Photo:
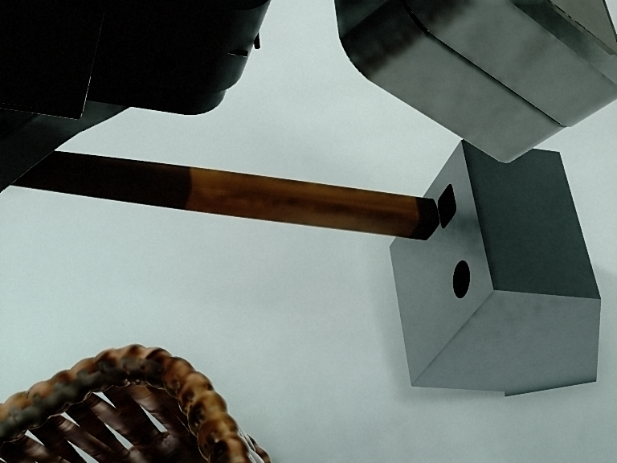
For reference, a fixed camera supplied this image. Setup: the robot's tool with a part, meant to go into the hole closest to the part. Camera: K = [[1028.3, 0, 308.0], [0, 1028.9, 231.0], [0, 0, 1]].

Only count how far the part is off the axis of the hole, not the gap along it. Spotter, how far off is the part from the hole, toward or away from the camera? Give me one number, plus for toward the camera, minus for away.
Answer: +1.2 mm
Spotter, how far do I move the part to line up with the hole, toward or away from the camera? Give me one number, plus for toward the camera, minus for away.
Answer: -1.2 mm
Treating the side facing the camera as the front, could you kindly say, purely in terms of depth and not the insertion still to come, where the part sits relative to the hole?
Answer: In front of it
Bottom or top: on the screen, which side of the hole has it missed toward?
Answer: bottom
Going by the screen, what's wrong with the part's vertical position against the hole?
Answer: It's low
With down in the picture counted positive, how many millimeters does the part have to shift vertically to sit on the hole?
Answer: -3.4 mm
